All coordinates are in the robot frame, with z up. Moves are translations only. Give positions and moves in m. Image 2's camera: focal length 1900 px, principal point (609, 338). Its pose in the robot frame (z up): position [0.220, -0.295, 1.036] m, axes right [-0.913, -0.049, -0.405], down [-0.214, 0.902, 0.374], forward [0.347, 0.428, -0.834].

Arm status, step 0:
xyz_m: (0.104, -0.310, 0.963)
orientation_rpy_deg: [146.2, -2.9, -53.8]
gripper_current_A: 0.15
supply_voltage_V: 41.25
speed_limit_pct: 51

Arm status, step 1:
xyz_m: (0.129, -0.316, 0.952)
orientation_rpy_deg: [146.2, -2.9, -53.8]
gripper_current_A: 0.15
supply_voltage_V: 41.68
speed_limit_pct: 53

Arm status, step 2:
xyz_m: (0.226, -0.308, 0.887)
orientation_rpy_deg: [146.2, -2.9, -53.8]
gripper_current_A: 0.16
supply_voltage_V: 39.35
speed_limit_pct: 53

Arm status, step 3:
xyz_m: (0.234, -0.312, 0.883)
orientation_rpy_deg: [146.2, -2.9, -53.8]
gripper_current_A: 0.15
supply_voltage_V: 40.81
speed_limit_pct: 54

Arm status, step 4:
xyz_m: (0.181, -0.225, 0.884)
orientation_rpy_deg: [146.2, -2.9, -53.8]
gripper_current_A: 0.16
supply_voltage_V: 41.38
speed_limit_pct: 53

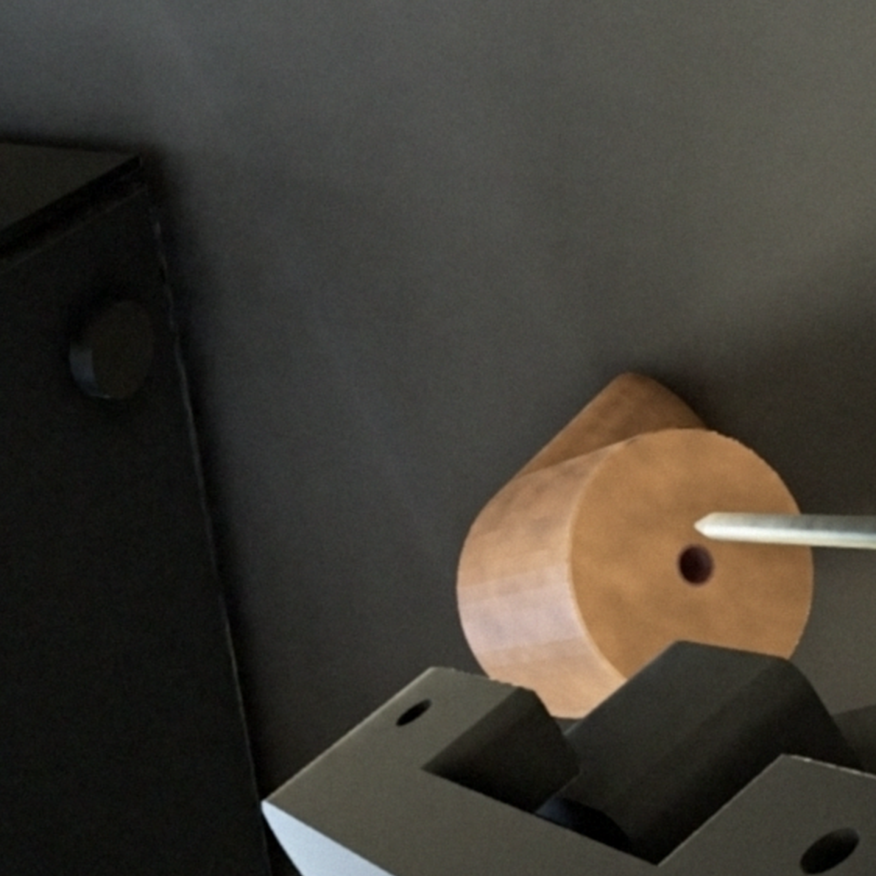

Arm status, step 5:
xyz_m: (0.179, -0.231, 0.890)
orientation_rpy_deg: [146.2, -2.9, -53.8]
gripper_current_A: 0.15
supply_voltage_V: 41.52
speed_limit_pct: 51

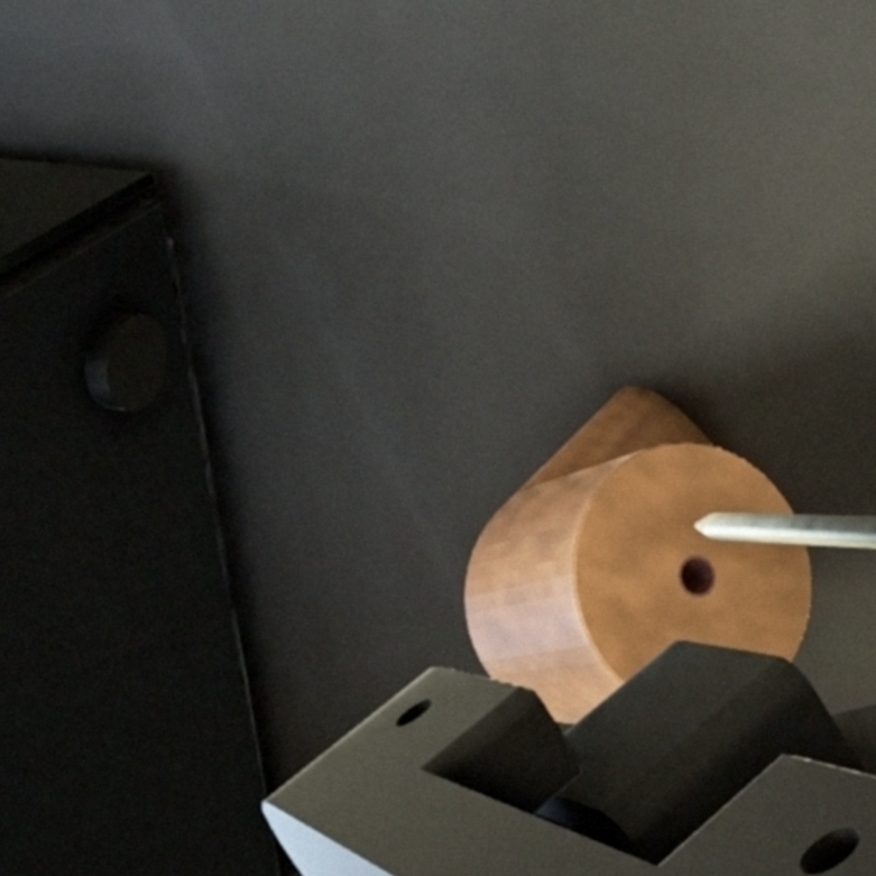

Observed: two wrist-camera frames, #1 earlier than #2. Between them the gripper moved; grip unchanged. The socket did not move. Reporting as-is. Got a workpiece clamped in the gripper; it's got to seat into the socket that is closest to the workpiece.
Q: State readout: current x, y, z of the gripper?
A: (0.179, -0.231, 0.890)
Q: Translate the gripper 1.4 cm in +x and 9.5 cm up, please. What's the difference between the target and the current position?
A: (0.014, 0.000, 0.095)
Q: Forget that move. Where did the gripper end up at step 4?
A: (0.181, -0.225, 0.884)
